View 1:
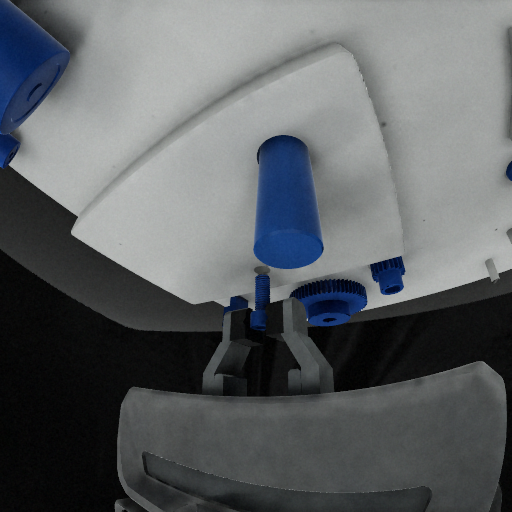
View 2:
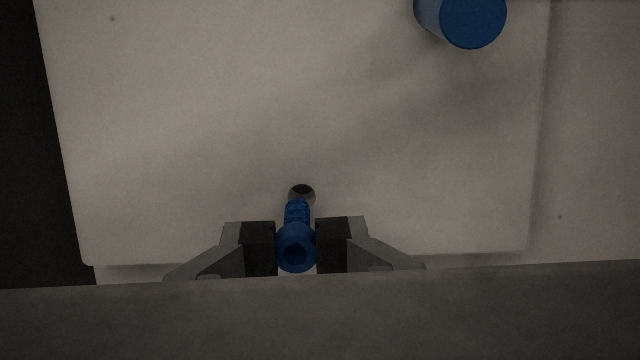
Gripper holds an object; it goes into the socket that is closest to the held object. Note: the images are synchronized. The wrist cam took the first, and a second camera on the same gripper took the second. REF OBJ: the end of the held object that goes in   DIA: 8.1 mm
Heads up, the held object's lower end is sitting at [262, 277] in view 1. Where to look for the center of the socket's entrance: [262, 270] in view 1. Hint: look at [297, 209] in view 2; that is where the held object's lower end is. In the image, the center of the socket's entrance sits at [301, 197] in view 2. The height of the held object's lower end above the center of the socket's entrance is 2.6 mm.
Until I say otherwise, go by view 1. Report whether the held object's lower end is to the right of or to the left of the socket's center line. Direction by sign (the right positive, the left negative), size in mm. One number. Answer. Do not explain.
0

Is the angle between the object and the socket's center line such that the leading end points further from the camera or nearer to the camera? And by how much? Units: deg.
3.4 degrees nearer

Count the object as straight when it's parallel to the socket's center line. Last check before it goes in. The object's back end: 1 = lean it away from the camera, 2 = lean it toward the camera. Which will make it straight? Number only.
2

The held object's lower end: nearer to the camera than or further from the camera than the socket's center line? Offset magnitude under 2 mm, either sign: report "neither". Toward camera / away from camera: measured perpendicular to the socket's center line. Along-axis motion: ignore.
further

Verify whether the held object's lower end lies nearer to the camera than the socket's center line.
no
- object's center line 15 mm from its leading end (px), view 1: [262, 303]
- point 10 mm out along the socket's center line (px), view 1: [261, 287]
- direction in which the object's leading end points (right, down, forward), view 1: [0.00, -0.87, 0.49]
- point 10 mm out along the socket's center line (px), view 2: [301, 209]
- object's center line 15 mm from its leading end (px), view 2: [296, 231]
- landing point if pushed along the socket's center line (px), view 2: [297, 206]
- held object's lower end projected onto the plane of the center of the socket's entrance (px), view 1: [262, 273]

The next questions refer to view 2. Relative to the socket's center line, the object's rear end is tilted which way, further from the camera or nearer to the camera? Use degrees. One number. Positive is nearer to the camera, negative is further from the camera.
-4.0

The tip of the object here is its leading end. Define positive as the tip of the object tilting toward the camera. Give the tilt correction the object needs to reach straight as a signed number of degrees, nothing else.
-4.0
